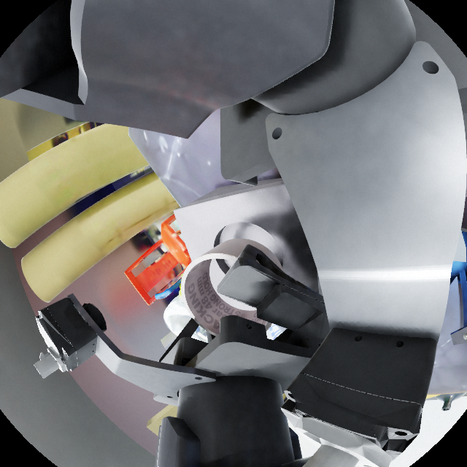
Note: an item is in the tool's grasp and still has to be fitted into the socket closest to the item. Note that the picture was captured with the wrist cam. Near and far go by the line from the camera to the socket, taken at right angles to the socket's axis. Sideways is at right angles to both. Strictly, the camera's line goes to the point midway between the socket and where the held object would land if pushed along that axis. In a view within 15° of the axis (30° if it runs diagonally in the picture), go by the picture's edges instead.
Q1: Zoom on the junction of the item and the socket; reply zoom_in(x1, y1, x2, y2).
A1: zoom_in(170, 190, 330, 350)
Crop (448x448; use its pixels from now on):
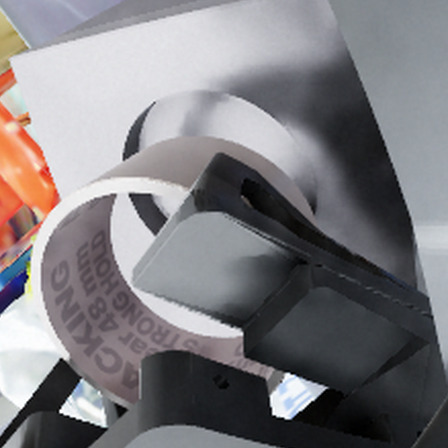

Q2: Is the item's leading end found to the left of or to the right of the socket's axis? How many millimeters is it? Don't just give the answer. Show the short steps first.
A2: Leading end at (205, 248), socket at (213, 189)
Gap along the axis ≈ 31.1 mm
Pushed straight in, it lands at (236, 206)
Its miss has a component of 28.0 px to the right
Scale that way ≈ 2.47 px/mm
Offset = 28.0 / 2.47 = 11.3 mm
=> Right, 11.3 mm

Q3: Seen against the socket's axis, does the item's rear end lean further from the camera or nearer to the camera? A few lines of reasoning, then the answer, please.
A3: If it were straight, the item would be seen about 43° from end-on
It's seen about 31° from end-on
Its rear end leans 43 - 31 = 12° nearer to the camera, so its leading end points further from the camera
=> Nearer

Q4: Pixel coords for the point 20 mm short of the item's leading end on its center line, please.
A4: (185, 273)

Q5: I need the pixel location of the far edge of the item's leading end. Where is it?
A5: (148, 317)

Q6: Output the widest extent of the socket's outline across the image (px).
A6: 209 px

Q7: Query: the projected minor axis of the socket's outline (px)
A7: 166 px

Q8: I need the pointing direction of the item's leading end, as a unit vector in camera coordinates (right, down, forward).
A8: [0.36, -0.21, 0.91]

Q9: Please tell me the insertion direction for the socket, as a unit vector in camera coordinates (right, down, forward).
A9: [0.44, -0.38, 0.82]
